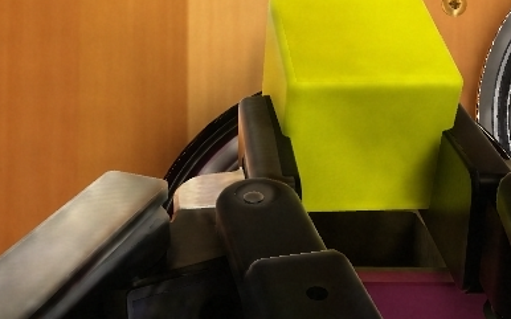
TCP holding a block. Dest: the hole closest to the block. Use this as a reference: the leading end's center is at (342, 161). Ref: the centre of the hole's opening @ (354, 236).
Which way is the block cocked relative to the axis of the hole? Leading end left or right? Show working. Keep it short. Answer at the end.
Leading end at (342, 161)
20 mm back along its center line: (354, 75)
If it were straight, that would be at (347, 58)
The difference has a component of 8.6 px right
At about 5.48 px/mm, that's 8.6 / 5.48 = 1.6 mm
Its rear end leans asin(1.6 / 20) = 5° that way, so its leading end points left
=> Left

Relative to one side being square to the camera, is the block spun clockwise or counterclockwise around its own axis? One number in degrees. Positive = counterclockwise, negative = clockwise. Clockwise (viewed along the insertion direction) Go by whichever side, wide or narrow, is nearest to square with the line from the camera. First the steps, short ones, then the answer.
Across its leading end, its midline runs from (267, 163) to (416, 159)
Square to the camera, that would run from (267, 150) to (418, 173)
So it's rolled about 16° counterclockwise
=> 16

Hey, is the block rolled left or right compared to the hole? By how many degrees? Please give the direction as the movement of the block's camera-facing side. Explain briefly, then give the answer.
Across its leading end, its midline runs from (267, 163) to (416, 159)
Matched to the hole, that would run from (266, 159) to (417, 163)
So it's rolled about 4° right
=> Right, 4°

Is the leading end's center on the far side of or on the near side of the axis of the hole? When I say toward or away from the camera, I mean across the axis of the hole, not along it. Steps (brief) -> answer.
Leading end at (342, 161), hole at (354, 236)
Gap along the axis ≈ 17.4 mm
Pushed straight in, it lands at (338, 247)
Its miss has a component of 12.0 px to the near side
Scale that way ≈ 1.77 px/mm
Offset = 12.0 / 1.77 = 6.8 mm
=> Near side

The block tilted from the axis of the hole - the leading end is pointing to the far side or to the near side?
Far side

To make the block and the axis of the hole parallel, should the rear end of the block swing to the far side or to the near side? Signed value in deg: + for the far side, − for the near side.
24
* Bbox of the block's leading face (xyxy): [259, 114, 436, 216]
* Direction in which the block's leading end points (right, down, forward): [-0.05, 0.81, 0.58]
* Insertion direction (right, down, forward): [-0.02, 0.98, 0.19]
